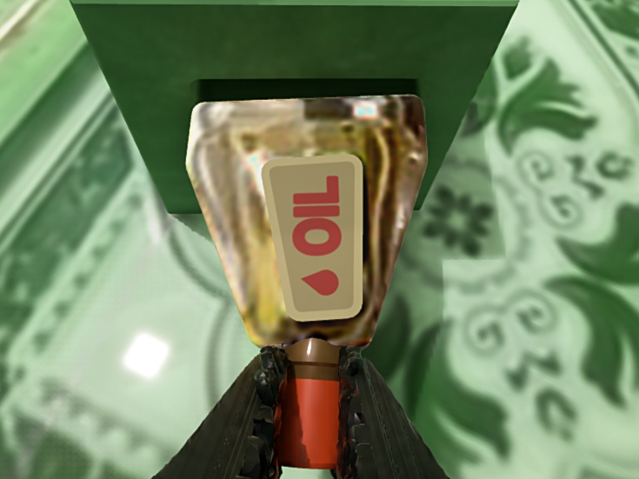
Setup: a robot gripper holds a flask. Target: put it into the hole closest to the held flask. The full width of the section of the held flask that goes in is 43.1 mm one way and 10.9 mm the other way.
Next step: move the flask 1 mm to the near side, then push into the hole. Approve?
No. That move goes the wrong way. Tilt the flask's tail end 5° to the near side, pivoting on its leading end. Turn it 3° clockwise, as seen from its tail end. Move the flask 1 mm to the far side. Then slide it straight in.

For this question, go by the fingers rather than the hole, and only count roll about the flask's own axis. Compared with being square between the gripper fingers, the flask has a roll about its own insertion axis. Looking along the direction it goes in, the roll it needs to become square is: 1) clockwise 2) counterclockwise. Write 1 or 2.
1

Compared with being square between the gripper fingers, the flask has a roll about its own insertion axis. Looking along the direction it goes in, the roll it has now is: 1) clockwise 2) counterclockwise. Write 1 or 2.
2
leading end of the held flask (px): (308, 107)
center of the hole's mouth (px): (310, 97)
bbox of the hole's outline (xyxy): [187, 78, 432, 115]
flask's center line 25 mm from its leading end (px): (312, 236)
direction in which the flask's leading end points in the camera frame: [-0.04, -0.91, 0.40]
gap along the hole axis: 3 mm
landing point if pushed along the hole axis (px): (308, 95)
